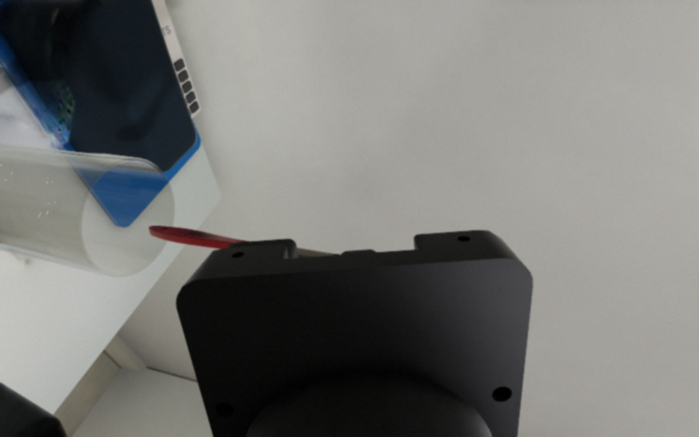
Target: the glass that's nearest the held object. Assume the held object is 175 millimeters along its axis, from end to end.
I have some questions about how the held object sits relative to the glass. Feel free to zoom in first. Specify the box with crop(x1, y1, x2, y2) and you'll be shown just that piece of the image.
crop(0, 90, 280, 370)
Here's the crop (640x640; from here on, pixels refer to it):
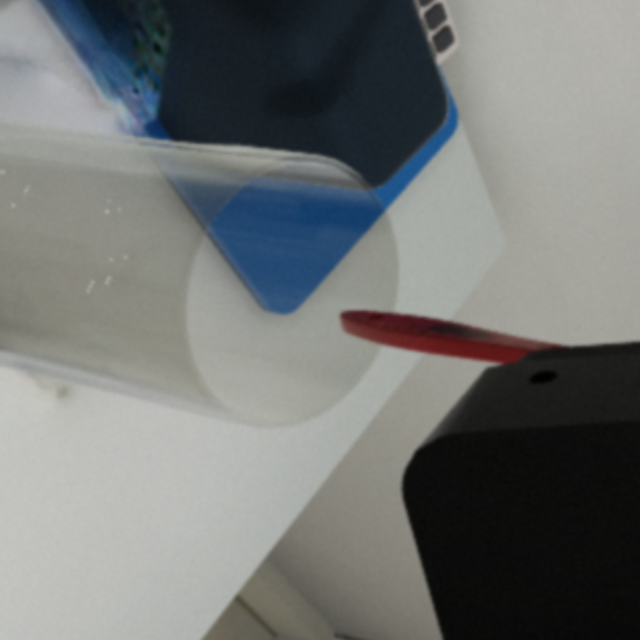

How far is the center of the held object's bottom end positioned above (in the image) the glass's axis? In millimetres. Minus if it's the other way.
-6

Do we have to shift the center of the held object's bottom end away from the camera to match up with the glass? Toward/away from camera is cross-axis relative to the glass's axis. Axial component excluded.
yes

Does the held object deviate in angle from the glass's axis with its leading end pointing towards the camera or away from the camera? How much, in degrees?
away, 14°

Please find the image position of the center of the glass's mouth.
(306, 293)

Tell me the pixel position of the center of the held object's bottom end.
(343, 319)

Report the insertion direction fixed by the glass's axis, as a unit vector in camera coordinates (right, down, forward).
[-0.96, -0.15, 0.22]

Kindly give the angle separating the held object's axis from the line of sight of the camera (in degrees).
36°

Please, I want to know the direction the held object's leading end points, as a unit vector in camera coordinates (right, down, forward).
[-0.88, -0.10, 0.46]

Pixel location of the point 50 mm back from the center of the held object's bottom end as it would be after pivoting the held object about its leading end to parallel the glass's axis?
(502, 349)

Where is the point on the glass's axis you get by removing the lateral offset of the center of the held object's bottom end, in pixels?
(384, 306)

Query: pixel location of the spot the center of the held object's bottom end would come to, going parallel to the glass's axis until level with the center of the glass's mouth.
(261, 304)
